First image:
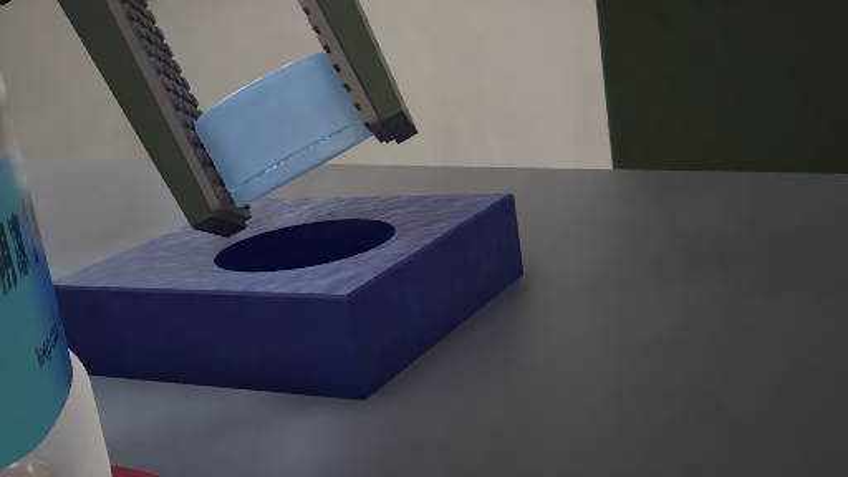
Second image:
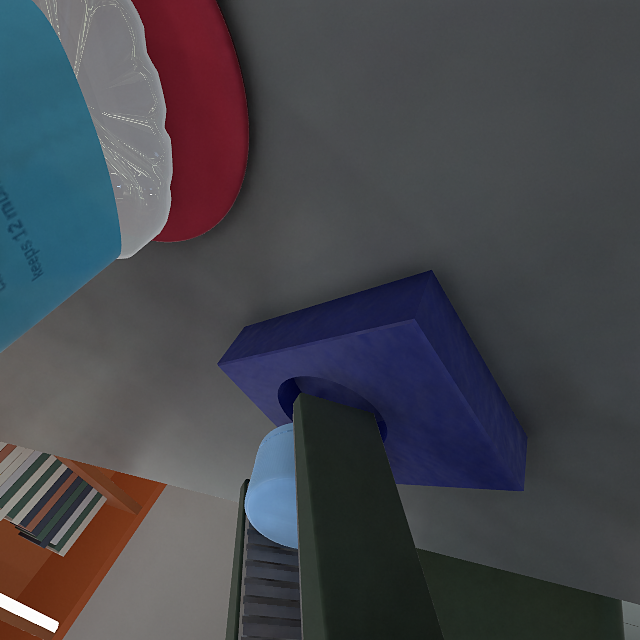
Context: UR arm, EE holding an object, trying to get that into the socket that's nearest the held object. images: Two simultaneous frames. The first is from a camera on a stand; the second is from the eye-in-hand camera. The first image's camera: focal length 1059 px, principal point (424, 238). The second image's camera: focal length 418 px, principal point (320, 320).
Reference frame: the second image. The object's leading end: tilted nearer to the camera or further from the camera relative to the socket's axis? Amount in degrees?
19° further
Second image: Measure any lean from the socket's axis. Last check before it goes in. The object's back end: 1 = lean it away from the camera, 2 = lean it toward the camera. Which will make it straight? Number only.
1
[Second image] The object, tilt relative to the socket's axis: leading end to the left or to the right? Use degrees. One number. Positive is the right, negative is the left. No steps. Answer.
-12
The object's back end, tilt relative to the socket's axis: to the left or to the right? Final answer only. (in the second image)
Right
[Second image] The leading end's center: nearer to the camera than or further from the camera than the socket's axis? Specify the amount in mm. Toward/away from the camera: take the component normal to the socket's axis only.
3.0 mm further
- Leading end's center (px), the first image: (307, 170)
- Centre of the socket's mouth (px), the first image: (305, 243)
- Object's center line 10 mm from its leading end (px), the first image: (283, 126)
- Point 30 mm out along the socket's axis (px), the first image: (279, 96)
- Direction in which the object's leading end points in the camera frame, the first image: [0.48, 0.87, 0.09]
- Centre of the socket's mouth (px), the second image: (330, 415)
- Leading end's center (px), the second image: (310, 460)
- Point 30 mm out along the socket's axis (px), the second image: (289, 505)
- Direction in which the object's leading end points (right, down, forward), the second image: [0.10, -0.50, 0.86]
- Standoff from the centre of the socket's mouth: 14.6 mm
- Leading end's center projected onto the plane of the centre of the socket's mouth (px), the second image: (328, 420)
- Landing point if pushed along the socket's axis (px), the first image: (319, 240)
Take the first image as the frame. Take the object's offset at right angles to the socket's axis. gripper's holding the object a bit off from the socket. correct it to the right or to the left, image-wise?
to the left
